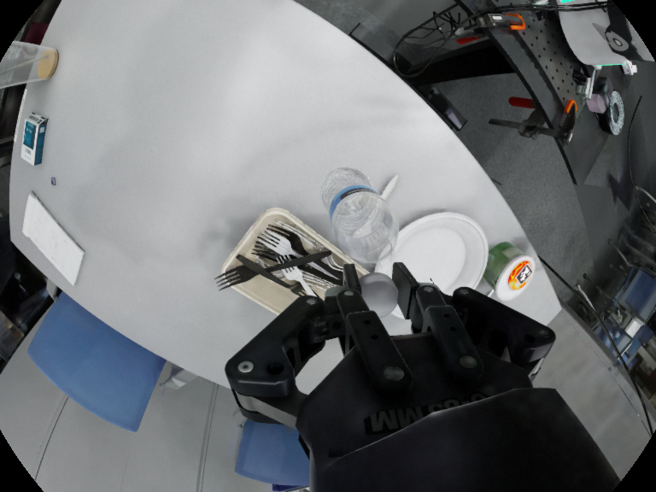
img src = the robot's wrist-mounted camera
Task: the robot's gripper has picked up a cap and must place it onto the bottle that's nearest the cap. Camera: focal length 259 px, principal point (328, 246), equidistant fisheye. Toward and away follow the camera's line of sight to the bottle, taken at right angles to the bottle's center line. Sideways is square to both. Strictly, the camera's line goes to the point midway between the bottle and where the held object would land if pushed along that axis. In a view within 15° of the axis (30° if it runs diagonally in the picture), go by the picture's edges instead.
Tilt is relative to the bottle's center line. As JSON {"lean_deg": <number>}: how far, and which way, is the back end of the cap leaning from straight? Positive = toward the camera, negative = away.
{"lean_deg": 7}
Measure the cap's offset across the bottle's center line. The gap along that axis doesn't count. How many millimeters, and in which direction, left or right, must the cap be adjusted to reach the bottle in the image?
15 mm, right
